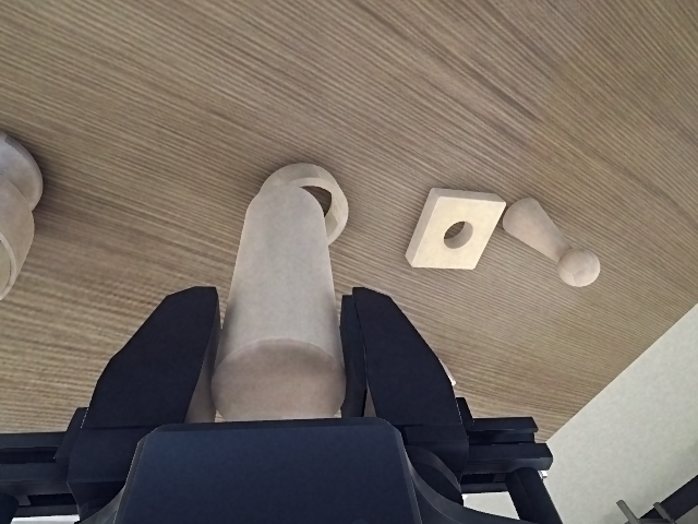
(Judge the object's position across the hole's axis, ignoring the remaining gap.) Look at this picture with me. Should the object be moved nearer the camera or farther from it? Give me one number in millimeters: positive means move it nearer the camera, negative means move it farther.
-24 mm

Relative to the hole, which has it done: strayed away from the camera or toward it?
toward

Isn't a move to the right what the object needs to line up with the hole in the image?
Yes

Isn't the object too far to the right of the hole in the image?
No

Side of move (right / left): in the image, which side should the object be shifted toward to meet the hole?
Right

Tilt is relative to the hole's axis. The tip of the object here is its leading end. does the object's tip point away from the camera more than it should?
yes

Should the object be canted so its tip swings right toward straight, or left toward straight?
Left
